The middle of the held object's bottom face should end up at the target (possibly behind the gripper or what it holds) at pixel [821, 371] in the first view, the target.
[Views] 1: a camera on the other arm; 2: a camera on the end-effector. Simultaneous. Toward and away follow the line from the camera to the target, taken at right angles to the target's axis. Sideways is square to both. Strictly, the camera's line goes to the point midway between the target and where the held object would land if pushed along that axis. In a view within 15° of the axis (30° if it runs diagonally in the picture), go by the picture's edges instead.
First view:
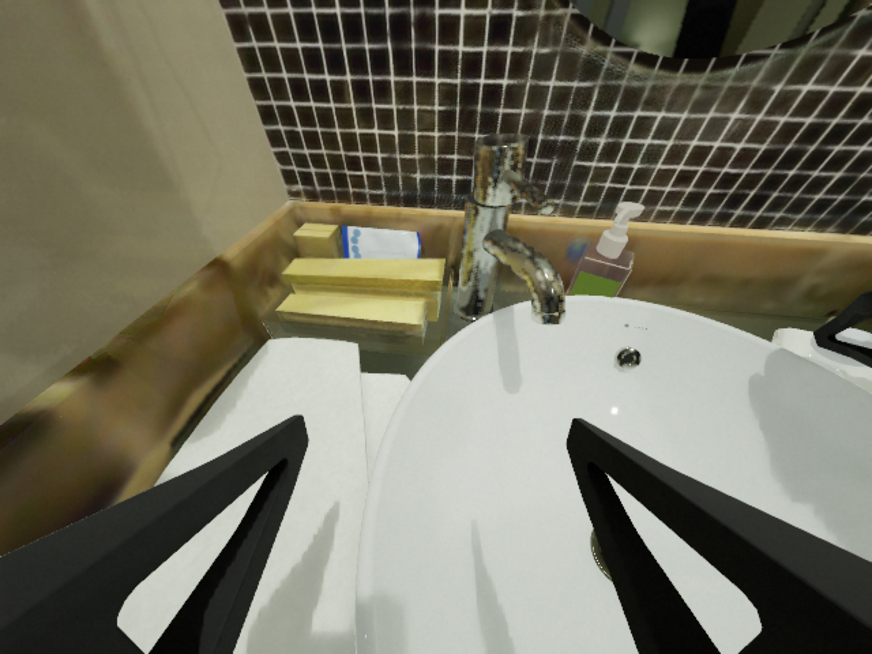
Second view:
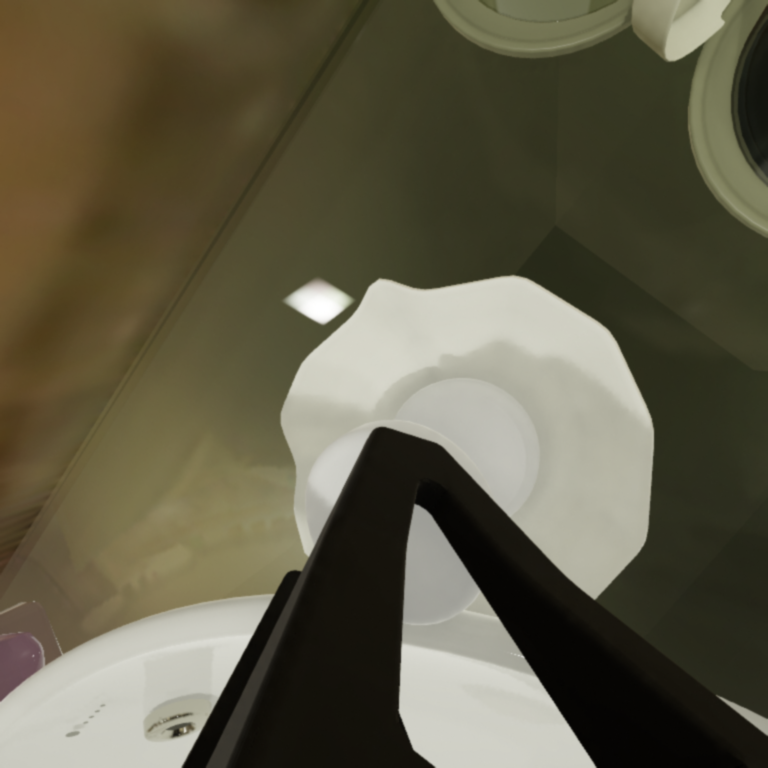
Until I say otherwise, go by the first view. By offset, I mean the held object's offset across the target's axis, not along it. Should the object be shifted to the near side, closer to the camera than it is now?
No

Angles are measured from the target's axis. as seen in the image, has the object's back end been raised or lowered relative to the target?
it's been raised.

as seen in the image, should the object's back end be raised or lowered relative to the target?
it should be lowered.

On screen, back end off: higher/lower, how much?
Higher, 11°

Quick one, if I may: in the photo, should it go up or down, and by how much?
Down, 4.1 mm

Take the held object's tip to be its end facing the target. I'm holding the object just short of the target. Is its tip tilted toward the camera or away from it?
Away from the camera.

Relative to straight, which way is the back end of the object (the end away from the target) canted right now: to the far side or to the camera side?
Camera side

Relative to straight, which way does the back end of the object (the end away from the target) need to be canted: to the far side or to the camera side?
Far side
